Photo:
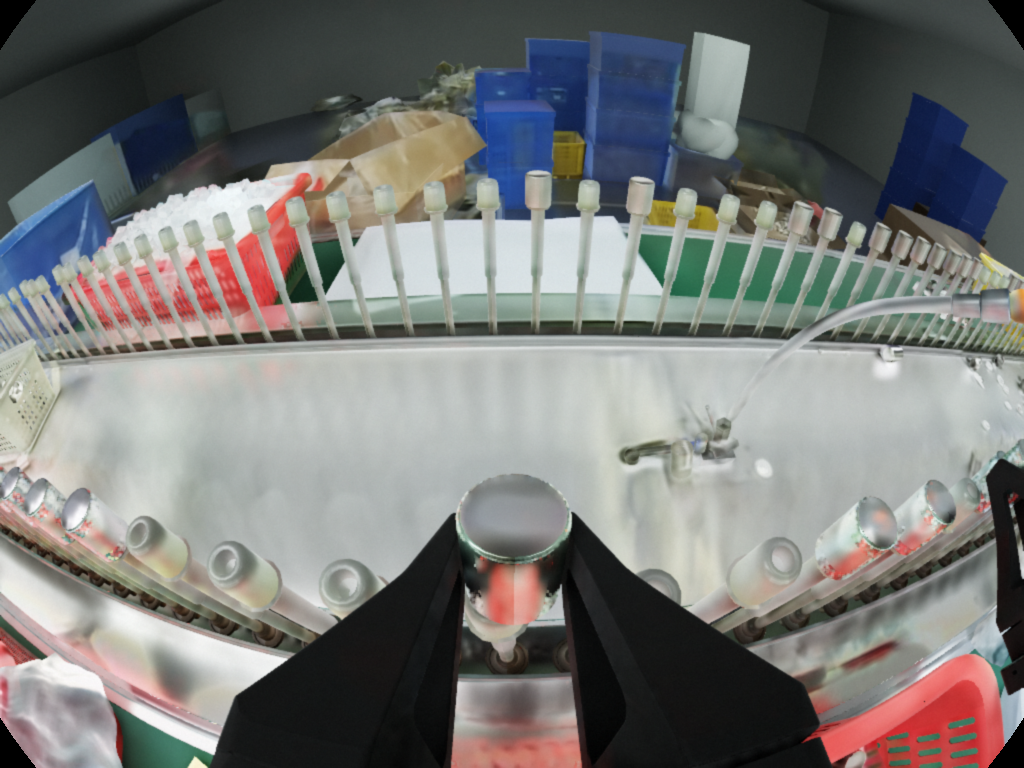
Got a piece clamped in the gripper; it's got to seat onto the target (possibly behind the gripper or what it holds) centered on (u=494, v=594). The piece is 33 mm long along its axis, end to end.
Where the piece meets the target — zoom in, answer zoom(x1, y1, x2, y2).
zoom(420, 490, 590, 660)
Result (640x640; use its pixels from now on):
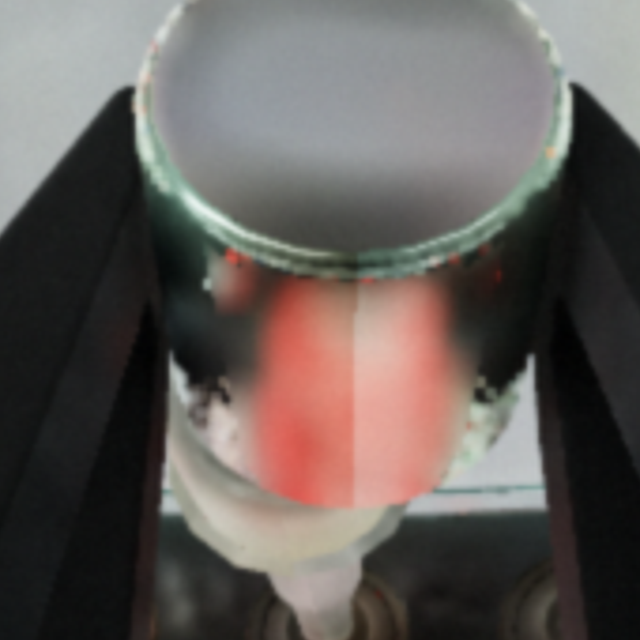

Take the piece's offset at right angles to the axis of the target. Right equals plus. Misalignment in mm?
5.7 mm

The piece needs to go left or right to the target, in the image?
Left

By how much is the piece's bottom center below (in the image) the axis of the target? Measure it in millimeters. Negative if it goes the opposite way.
0.5

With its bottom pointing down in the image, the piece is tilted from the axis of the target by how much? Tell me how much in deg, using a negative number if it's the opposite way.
14.3

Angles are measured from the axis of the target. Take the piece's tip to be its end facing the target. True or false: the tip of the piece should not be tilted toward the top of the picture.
False

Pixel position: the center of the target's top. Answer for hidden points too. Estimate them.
[280, 393]

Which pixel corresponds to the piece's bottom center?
[350, 353]

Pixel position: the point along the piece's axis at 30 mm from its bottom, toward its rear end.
[352, 107]

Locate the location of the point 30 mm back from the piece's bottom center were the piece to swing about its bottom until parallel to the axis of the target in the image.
[349, 219]

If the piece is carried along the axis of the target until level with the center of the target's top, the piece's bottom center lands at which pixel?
[350, 399]
